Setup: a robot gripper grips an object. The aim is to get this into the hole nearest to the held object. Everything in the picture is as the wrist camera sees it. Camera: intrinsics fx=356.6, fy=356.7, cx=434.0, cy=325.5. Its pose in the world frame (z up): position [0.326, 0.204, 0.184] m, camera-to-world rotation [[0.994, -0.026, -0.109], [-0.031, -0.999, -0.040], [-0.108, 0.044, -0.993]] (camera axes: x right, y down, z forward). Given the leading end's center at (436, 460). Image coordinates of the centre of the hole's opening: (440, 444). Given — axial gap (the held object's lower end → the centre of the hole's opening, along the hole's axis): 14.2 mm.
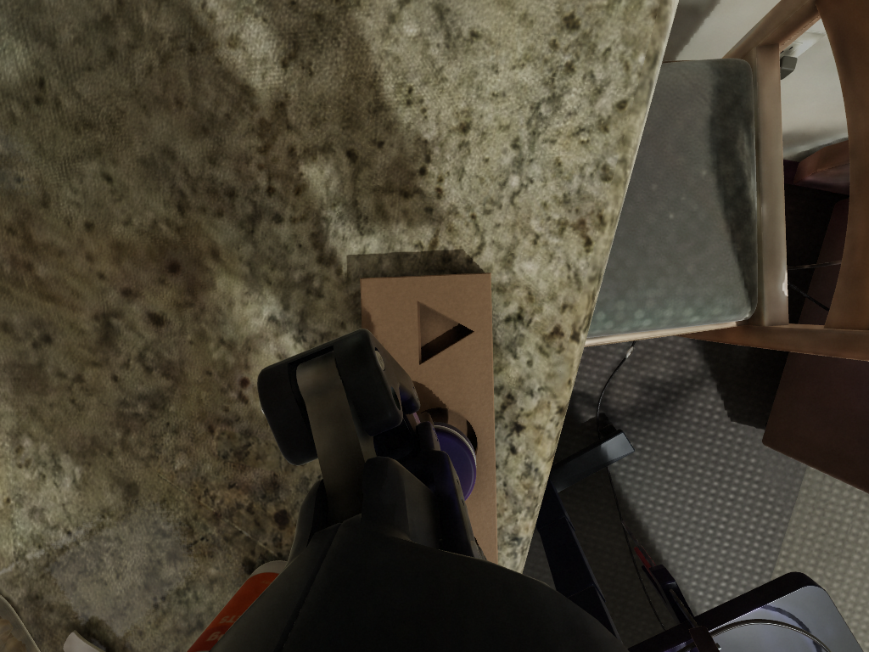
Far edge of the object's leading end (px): (427, 497)
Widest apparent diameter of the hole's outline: 75 px
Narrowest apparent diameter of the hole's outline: 72 px
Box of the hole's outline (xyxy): [403, 407, 477, 481]
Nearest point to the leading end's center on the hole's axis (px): (437, 455)
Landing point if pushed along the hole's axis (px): (439, 449)
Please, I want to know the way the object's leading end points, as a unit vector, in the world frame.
[-0.01, -0.01, -1.00]
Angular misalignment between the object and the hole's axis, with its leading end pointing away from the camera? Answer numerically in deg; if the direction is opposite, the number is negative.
+1
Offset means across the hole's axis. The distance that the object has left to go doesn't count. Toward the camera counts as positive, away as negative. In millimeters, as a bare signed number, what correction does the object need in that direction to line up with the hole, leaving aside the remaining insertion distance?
2.9
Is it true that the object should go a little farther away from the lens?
No
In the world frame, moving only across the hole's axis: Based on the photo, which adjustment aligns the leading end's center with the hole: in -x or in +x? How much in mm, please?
+x, 0.6 mm
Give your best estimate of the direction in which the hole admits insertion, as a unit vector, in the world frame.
[0.00, 0.00, -1.00]
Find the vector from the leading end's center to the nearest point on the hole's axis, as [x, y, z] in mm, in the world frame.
[0.6, 2.8, 0.0]
